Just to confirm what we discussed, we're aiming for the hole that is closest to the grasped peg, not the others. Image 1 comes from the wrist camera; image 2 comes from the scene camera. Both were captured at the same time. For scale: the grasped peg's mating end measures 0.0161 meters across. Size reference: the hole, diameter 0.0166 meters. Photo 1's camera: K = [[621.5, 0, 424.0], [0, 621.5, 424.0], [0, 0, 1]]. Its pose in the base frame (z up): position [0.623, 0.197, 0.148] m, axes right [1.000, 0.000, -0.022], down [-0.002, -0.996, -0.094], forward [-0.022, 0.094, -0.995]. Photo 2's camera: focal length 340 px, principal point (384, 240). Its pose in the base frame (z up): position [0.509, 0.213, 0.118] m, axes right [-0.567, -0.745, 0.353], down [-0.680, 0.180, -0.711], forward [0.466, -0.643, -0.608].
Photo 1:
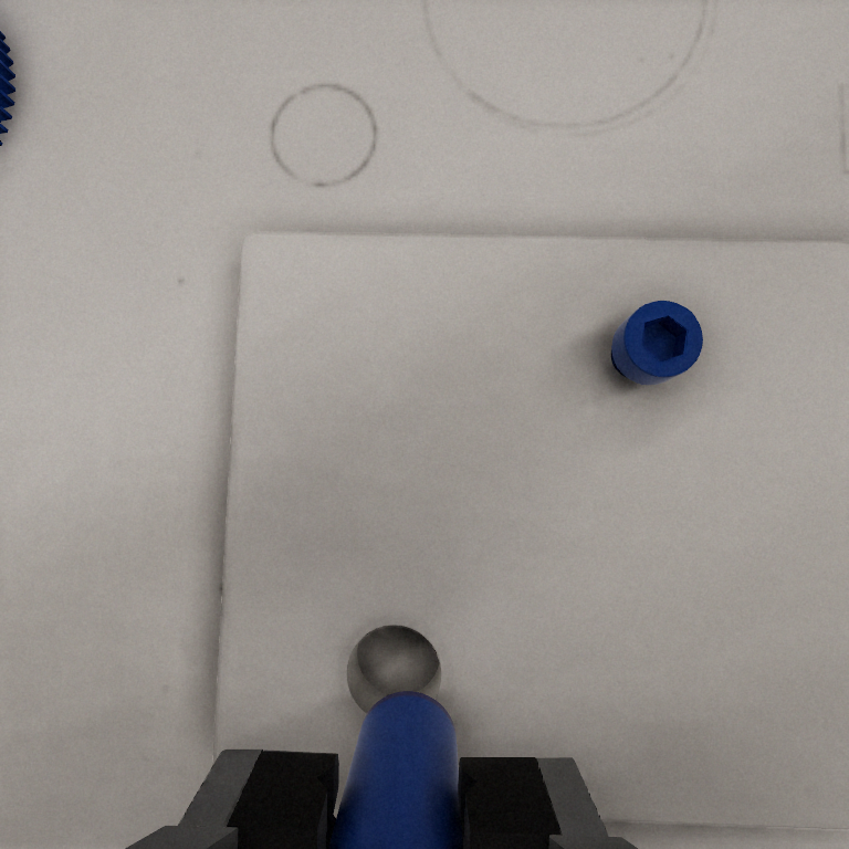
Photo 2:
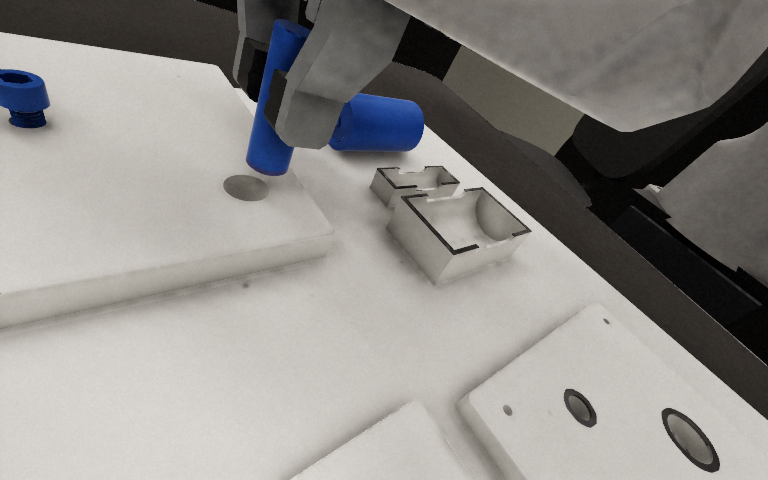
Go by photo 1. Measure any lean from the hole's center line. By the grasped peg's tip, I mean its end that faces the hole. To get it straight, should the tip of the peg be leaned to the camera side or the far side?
Lean it 4° to the far side.
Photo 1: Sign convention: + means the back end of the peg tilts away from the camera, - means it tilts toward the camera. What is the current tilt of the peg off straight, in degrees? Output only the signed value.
+4
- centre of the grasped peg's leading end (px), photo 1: (408, 739)
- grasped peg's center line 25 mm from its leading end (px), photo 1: (398, 833)
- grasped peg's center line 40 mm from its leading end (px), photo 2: (291, 62)
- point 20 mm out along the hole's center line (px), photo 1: (384, 715)
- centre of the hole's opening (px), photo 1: (393, 673)
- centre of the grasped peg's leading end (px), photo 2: (267, 164)
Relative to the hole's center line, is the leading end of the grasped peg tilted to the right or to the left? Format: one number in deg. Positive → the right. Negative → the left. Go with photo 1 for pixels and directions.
-1
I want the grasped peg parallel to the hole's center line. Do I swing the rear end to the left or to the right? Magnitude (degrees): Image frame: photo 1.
left, 1°
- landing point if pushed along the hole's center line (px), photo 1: (410, 720)
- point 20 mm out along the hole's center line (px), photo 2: (253, 141)
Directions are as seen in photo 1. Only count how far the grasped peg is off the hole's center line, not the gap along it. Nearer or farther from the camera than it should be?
farther
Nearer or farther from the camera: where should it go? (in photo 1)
nearer
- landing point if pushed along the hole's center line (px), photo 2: (264, 181)
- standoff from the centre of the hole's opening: 8.0 mm
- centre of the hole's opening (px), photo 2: (247, 187)
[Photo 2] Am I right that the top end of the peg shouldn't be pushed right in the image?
Yes
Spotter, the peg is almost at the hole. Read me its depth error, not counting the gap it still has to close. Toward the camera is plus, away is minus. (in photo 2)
-6.2 mm
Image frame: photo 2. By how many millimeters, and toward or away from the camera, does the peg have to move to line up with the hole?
6.2 mm toward the camera.
